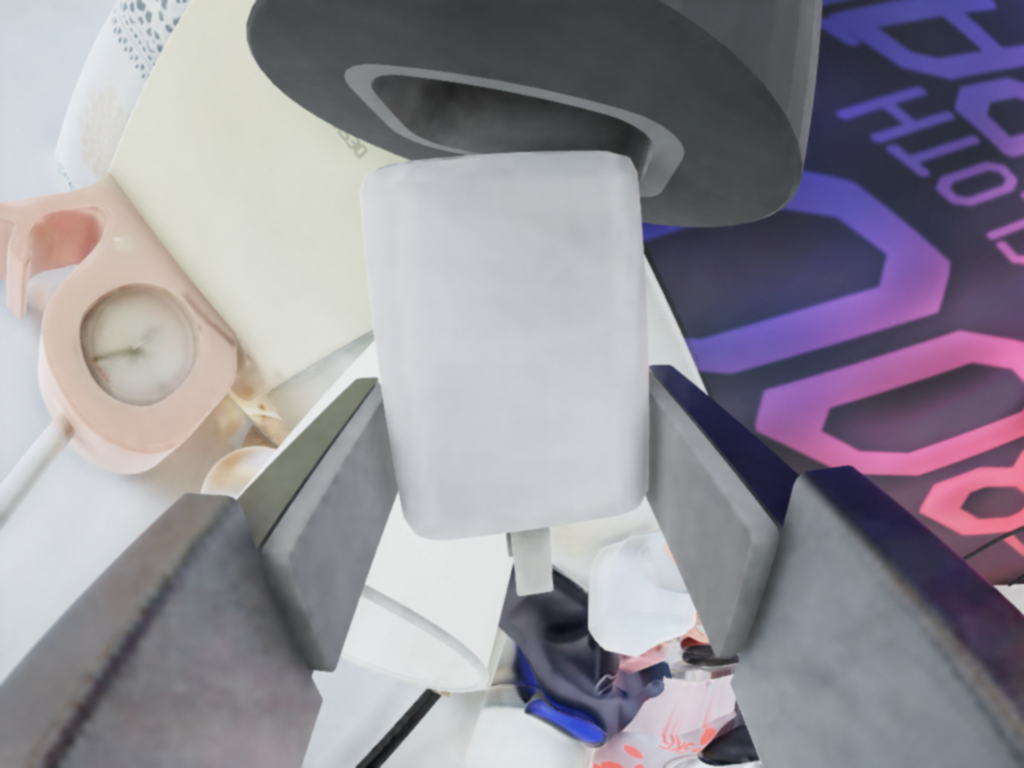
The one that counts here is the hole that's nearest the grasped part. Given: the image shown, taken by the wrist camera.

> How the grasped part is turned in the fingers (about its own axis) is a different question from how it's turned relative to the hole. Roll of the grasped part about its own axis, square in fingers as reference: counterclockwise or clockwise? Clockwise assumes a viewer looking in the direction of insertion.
clockwise

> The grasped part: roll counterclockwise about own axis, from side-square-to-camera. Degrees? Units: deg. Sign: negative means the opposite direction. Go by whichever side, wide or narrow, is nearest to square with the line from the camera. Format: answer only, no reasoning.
-6

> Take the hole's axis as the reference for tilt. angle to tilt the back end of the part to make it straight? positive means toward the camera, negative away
+3°

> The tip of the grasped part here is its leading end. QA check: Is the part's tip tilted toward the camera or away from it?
The tip is tilted 3° toward the camera.

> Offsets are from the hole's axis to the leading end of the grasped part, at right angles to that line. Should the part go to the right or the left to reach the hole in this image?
The right

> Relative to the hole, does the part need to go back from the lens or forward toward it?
Back from the lens, 3.2 mm.

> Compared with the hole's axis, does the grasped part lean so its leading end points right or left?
left

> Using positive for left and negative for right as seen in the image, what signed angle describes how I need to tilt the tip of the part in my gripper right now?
-22°

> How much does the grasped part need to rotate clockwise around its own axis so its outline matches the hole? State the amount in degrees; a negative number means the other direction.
-15

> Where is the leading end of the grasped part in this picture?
[495, 167]

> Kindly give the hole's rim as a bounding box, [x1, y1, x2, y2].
[354, 70, 663, 194]

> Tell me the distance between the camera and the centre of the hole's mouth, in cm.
8.3 cm

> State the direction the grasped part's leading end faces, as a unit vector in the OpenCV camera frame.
[-0.08, -0.97, -0.24]

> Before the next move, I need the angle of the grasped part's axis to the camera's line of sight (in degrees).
79

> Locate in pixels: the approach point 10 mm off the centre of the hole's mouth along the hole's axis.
[494, 188]

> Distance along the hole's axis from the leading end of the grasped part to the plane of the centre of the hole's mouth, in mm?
7.6 mm

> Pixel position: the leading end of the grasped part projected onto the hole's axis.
[499, 174]

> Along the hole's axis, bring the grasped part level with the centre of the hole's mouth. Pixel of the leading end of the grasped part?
[509, 124]
